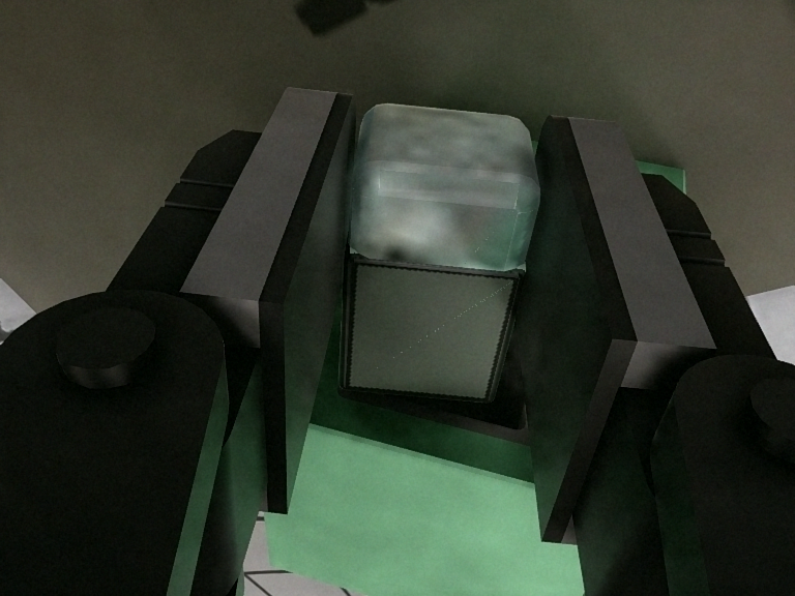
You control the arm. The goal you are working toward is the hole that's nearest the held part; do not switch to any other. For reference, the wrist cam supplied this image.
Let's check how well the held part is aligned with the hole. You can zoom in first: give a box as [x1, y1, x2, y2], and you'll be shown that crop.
[250, 130, 710, 590]
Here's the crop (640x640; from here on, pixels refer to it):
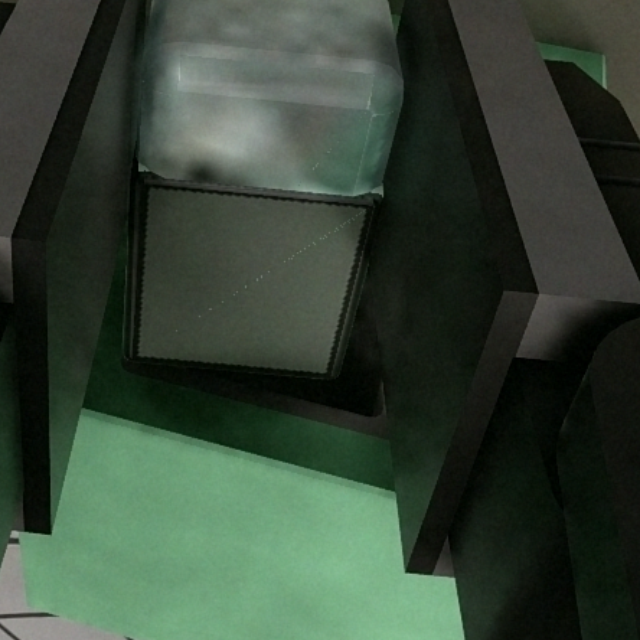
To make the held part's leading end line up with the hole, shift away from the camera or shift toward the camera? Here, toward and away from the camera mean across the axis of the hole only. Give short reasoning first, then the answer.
Leading end at [232, 309], hole at [284, 315]
Gap along the axis ≈ 1.9 mm
Pushed straight in, it lands at [230, 322]
Its miss has a component of 14.5 px toward the camera
Scale that way ≈ 7.46 px/mm
Offset = 14.5 / 7.46 = 1.9 mm
Answer: Away
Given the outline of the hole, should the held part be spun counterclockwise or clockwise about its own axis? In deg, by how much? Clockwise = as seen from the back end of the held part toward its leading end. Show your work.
Across its leading end, its midline runs from [129, 300] to [334, 319]
Matched to the hole, that would run from [134, 283] to [333, 335]
So it's rolled about 13° counterclockwise
Answer: Clockwise, 13°
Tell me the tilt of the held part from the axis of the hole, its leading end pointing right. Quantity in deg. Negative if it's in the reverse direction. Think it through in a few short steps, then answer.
Leading end at [232, 309]
30 mm back along its center line: [273, 35]
If it were straight, that would be at [262, 38]
The difference has a component of 9.9 px right
At about 13.08 px/mm, that's 9.9 / 13.08 = 0.8 mm
Its back end leans asin(0.8 / 30) = 2° that way, so its leading end points left
Answer: -2
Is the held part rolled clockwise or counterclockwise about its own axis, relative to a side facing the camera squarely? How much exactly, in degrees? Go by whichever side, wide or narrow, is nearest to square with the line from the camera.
Counterclockwise, 5°
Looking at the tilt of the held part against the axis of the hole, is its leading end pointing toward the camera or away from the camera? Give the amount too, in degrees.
Toward, 1°
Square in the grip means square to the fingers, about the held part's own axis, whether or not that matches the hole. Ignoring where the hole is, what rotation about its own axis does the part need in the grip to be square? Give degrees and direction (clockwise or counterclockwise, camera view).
2° clockwise
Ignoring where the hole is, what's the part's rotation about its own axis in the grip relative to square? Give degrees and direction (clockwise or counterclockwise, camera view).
2° counterclockwise
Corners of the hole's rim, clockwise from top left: [203, 228], [408, 276], [381, 420], [147, 359]
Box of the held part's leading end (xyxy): [120, 242, 339, 385]
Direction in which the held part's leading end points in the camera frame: [-0.09, 0.75, 0.66]
